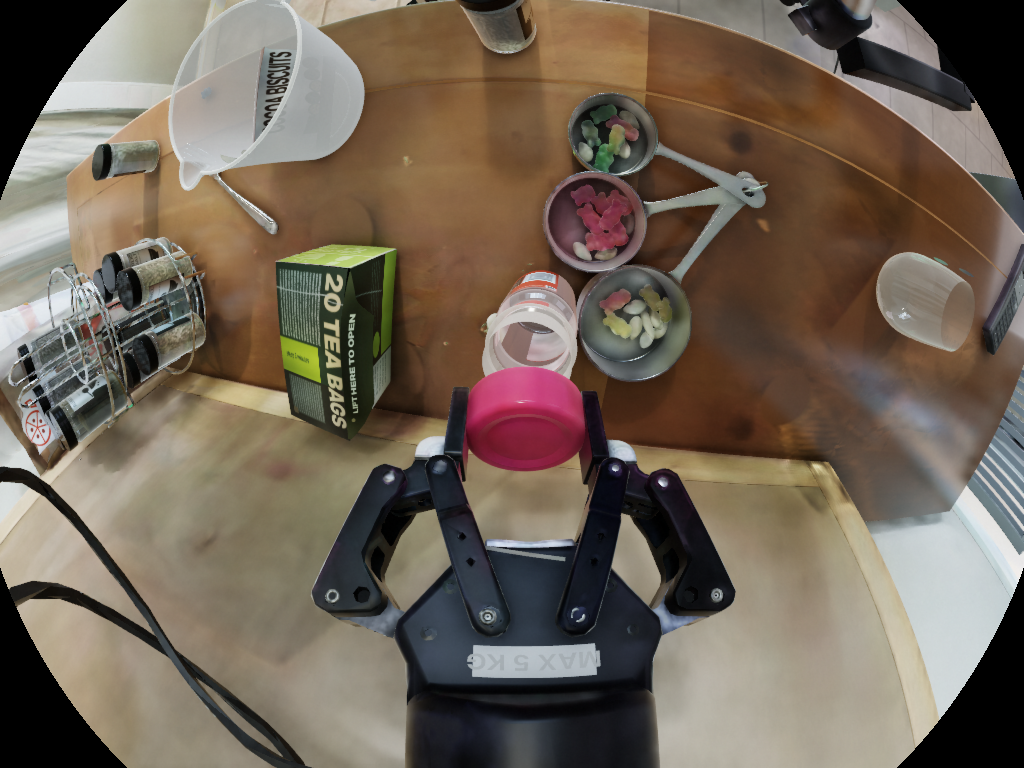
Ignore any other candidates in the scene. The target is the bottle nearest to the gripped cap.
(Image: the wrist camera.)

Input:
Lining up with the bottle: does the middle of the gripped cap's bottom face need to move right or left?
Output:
left

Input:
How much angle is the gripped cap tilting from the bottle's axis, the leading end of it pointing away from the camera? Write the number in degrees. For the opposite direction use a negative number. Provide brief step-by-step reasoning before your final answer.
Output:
Leading end at (524, 407)
20 mm back along its center line: (525, 443)
If it were straight, that would be at (519, 431)
The difference has a component of 12.2 px away from the camera
At about 1.94 px/mm, that's 12.2 / 1.94 = 6.3 mm
Its rear end leans asin(6.3 / 20) = 18° that way, so its leading end points towards the camera
=> -18

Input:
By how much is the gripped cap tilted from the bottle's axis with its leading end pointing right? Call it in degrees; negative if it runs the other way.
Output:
-10

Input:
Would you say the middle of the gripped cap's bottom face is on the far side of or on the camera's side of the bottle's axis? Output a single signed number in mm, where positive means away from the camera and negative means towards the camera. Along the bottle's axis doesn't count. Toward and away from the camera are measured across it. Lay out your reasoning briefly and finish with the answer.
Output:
Leading end at (524, 407), bottle at (530, 351)
Gap along the axis ≈ 41.1 mm
Pushed straight on, it lands at (532, 369)
Its miss has a component of 17.3 px away from the camera
Scale that way ≈ 1.67 px/mm
Offset = 17.3 / 1.67 = 10.4 mm
=> 10.4

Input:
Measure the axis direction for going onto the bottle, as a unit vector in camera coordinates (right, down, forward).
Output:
[0.14, -0.45, 0.88]

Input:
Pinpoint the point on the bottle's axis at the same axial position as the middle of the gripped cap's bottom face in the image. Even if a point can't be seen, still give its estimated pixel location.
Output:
(521, 385)

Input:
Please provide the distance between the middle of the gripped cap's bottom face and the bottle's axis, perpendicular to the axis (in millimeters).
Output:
11.1 mm
